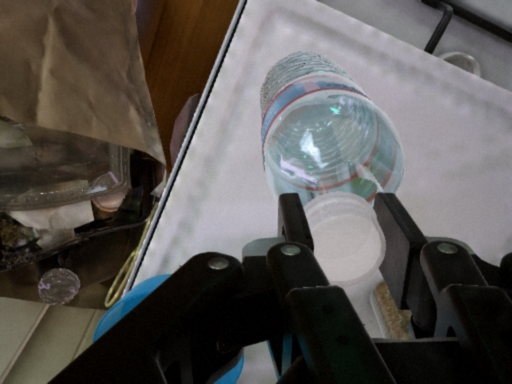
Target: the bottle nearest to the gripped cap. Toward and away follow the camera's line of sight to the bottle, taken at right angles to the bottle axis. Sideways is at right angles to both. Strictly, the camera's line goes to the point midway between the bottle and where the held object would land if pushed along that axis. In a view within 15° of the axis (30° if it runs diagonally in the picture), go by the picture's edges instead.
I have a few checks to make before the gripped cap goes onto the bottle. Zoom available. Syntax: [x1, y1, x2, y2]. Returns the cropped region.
[200, 100, 410, 310]
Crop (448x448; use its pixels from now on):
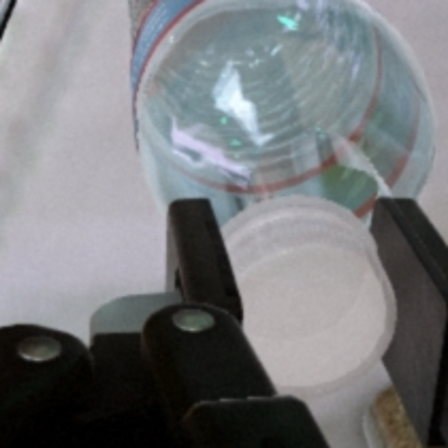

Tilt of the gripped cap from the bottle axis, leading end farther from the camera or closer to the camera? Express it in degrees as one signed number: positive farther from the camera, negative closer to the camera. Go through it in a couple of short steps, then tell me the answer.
If it were straight, the gripped cap would be seen about 29° from end-on
It's seen about 31° from end-on
Its back end leans 31 - 29 = 2° farther from the camera, so its leading end points closer to the camera
Answer: -2

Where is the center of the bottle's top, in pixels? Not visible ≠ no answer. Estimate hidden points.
(329, 232)

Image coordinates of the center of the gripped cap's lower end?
(289, 276)

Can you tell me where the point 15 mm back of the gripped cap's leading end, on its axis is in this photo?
(307, 326)

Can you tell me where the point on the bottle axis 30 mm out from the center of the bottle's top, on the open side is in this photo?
(369, 317)

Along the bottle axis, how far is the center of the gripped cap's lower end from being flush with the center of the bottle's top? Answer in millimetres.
16.4 mm

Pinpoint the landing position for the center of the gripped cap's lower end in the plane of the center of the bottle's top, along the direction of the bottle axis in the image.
(274, 233)
